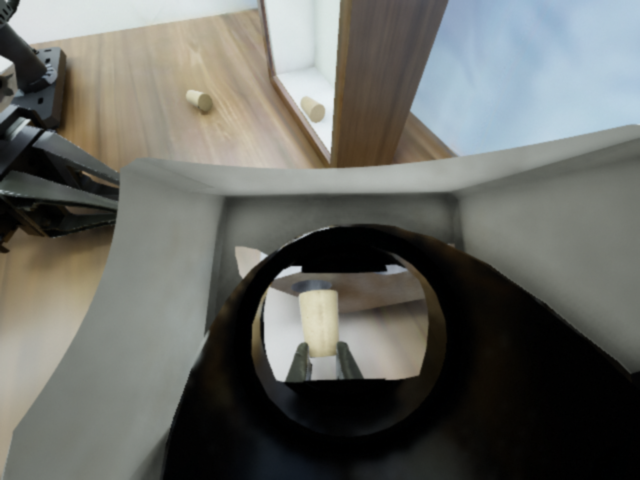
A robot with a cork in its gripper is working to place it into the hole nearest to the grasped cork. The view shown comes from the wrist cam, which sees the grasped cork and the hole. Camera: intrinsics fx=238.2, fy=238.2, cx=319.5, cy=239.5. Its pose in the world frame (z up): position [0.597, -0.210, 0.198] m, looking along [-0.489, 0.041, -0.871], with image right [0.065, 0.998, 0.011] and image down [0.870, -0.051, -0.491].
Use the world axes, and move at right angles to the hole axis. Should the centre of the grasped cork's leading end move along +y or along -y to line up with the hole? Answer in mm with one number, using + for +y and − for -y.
-3.4

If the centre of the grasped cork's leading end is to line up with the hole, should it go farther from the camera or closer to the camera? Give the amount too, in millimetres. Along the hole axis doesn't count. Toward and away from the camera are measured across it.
1.8 mm closer

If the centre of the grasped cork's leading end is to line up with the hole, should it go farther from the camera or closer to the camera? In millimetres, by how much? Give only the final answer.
1.8 mm closer

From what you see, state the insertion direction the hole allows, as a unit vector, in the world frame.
[-1.00, 0.00, 0.00]

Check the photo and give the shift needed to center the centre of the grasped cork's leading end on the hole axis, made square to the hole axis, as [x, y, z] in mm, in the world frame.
[0.0, -3.4, 1.8]

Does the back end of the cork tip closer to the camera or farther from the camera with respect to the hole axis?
farther

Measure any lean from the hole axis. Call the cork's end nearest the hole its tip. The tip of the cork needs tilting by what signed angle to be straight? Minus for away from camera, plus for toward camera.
-5°

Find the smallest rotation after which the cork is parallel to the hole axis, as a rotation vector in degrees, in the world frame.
[0, -5, -1]
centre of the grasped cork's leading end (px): (318, 293)
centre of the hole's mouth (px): (311, 286)
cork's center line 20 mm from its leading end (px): (321, 333)
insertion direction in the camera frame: [-0.06, -0.87, 0.49]
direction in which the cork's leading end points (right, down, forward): [-0.08, -0.91, 0.41]
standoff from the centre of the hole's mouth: 3.5 mm
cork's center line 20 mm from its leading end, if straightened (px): (320, 333)
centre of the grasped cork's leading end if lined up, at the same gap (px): (311, 293)
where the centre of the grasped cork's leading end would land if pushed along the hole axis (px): (317, 287)
